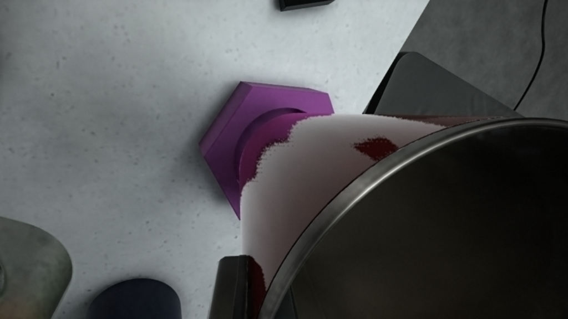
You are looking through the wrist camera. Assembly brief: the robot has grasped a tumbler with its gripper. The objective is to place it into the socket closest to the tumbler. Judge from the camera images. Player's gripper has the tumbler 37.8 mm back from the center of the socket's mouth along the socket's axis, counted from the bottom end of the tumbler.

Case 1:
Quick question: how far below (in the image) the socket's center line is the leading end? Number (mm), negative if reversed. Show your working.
Leading end at [295, 169], socket at [283, 158]
Gap along the axis ≈ 37.8 mm
Pushed straight in, it lands at [275, 151]
Its miss has a component of 7.5 px up in the image
Scale that way ≈ 1.31 px/mm
Offset = 7.5 / 1.31 = 5.7 mm
Final answer: -5.7
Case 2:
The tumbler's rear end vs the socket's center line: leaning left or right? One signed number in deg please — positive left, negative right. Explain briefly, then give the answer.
Leading end at [295, 169]
50 mm back along its center line: [322, 196]
If it were straight, that would be at [336, 206]
The difference has a component of 13.8 px left
At about 1.95 px/mm, that's 13.8 / 1.95 = 7.1 mm
Its rear end leans asin(7.1 / 50) = 8° that way, so its leading end points right
Final answer: 8
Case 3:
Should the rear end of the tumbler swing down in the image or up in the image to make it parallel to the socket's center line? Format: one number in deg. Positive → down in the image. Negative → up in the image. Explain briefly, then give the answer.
Leading end at [295, 169]
50 mm back along its center line: [322, 196]
If it were straight, that would be at [336, 206]
The difference has a component of 11.6 px up in the image
At about 1.93 px/mm, that's 11.6 / 1.93 = 6.0 mm
Its rear end leans asin(6.0 / 50) = 7° that way, so its leading end points down in the image
Final answer: 7
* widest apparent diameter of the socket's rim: 101 px
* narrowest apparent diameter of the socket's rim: 89 px
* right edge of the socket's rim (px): [328, 152]
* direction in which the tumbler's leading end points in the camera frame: [-0.21, -0.21, 0.95]
